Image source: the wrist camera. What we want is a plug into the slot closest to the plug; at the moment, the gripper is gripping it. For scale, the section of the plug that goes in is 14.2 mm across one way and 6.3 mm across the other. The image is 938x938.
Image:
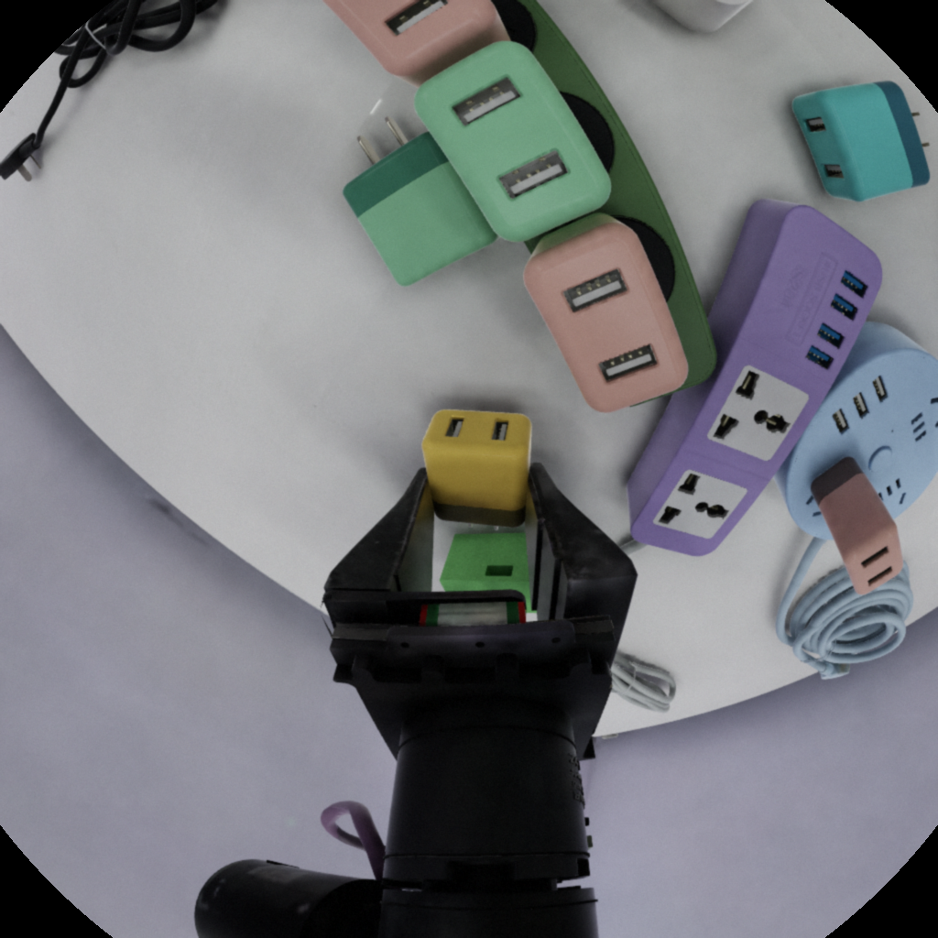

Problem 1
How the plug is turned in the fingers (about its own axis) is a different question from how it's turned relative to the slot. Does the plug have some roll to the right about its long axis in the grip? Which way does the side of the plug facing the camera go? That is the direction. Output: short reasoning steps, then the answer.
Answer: Across its leading end, its midline runs from (469, 524) to (498, 527)
Square in the fingers, that would run from (469, 526) to (498, 525)
So it's rolled about 11° to the left
Final answer: no
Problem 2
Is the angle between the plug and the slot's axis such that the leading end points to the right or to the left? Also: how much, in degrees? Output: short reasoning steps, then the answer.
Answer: Leading end at (484, 526)
50 mm back along its center line: (478, 449)
If it were straight, that would be at (456, 443)
The difference has a component of 19.4 px to the right
At about 2.41 px/mm, that's 19.4 / 2.41 = 8.0 mm
Its back end leans asin(8.0 / 50) = 9° that way, so its leading end points to the left
Final answer: 9° left
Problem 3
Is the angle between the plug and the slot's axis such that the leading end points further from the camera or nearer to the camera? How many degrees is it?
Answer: 9° further
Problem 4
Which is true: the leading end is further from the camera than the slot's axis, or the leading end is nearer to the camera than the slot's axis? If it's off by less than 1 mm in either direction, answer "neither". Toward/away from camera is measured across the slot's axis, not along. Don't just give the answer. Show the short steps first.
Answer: Leading end at (484, 526), slot at (499, 570)
Gap along the axis ≈ 35.9 mm
Pushed straight in, it lands at (499, 570)
Its miss has a component of 0.4 px further from the camera
Scale that way ≈ 1.36 px/mm
Offset = 0.4 / 1.36 = 0.3 mm
Final answer: neither
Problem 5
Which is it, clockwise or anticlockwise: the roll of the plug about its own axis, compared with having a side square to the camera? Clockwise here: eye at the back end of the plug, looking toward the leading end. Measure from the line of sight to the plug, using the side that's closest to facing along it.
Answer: clockwise
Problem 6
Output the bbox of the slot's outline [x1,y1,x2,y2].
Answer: [484, 565, 513, 576]
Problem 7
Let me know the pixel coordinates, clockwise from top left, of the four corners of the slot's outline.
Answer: (487, 565), (513, 565), (511, 576), (484, 575)
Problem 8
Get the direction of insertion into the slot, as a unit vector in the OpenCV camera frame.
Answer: [0.26, 0.78, 0.57]
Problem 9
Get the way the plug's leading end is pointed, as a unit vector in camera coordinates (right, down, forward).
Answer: [0.07, 0.72, 0.69]
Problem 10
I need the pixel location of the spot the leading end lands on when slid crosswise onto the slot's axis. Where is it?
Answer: (484, 526)
